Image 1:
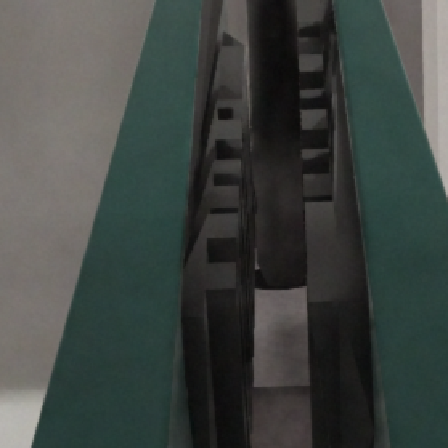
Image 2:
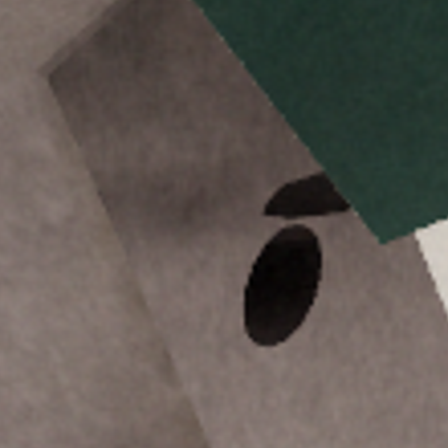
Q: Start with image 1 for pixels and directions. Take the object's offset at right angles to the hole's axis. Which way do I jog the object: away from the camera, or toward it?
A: away
